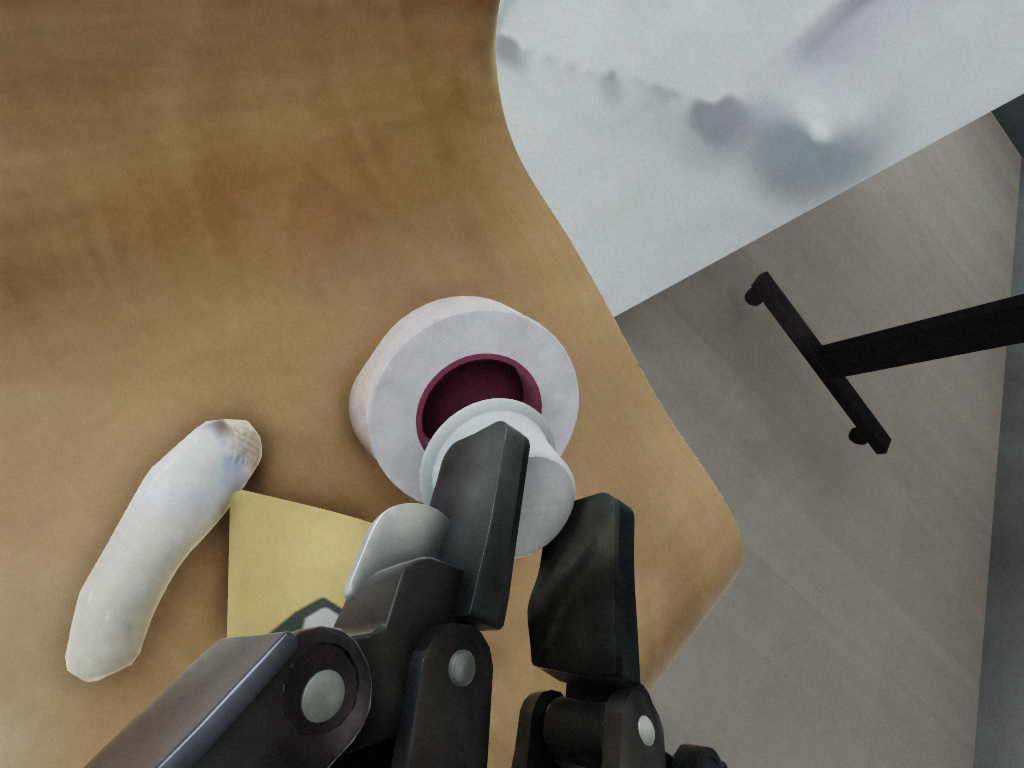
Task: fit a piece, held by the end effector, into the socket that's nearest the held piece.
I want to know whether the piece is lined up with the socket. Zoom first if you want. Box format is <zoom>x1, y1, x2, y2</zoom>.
<zoom>270, 260, 590, 580</zoom>
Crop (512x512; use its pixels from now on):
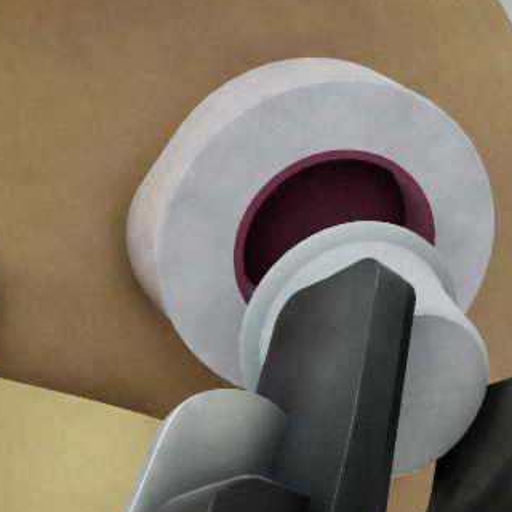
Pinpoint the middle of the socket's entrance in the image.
(338, 250)
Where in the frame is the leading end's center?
(353, 331)
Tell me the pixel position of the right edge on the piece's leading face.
(456, 309)
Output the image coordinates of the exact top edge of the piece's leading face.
(349, 221)
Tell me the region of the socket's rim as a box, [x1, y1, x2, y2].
[243, 158, 426, 336]
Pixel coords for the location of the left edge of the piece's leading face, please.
(237, 356)
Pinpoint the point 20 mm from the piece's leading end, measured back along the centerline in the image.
(403, 389)
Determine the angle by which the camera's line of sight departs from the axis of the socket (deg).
27.8°
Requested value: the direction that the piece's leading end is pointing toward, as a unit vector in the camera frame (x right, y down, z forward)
[-0.40, -0.26, 0.88]
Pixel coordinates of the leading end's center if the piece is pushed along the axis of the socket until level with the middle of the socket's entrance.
(307, 255)
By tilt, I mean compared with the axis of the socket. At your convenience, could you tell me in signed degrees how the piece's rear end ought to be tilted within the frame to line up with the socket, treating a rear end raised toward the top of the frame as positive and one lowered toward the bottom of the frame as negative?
-2.9°
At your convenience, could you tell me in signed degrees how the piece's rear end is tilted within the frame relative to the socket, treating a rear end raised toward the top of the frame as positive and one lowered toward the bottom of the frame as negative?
+2.9°
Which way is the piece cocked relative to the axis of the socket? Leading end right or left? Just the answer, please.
left
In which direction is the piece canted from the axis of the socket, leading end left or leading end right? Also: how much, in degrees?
left, 4.3°
